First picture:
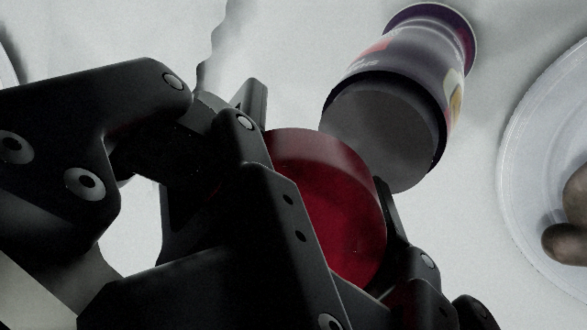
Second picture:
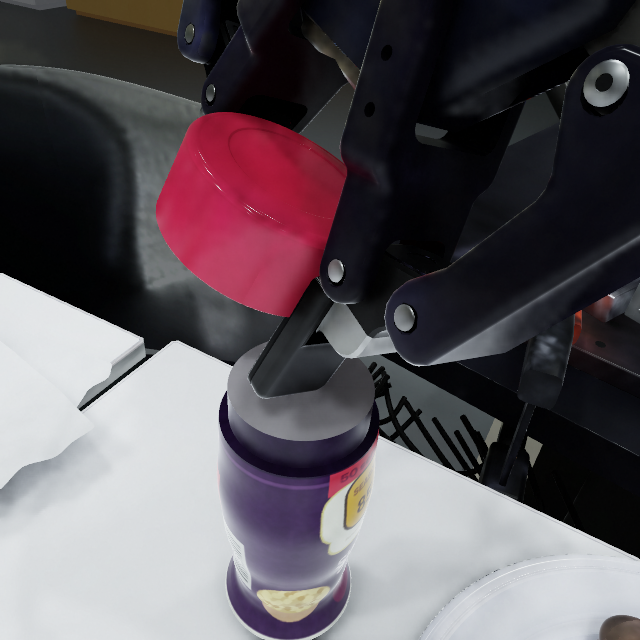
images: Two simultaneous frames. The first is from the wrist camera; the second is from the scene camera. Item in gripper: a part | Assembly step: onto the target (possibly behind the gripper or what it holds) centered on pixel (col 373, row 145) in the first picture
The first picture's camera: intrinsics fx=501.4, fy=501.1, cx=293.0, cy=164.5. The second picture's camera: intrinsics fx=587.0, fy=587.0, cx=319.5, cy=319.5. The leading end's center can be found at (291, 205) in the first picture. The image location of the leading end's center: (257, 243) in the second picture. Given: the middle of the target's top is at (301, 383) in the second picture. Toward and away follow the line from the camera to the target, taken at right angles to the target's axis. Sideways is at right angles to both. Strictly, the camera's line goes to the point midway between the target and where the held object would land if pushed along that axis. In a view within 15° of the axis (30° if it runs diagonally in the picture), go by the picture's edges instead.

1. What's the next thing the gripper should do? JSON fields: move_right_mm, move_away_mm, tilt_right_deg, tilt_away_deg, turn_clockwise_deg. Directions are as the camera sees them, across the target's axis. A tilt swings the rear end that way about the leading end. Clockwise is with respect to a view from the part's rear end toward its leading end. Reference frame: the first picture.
{"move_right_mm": 12.1, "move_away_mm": -5.8, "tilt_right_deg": -19, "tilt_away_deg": 15, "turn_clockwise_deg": 0}
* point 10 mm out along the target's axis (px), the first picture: (365, 159)
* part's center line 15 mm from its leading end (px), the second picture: (284, 194)
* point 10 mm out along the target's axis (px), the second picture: (303, 357)
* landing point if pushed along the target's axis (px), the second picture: (257, 373)
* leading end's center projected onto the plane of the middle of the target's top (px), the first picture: (337, 139)

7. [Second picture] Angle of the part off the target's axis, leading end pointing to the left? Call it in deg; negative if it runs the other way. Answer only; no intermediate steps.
24

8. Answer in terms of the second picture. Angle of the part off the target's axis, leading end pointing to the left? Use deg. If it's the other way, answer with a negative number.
24
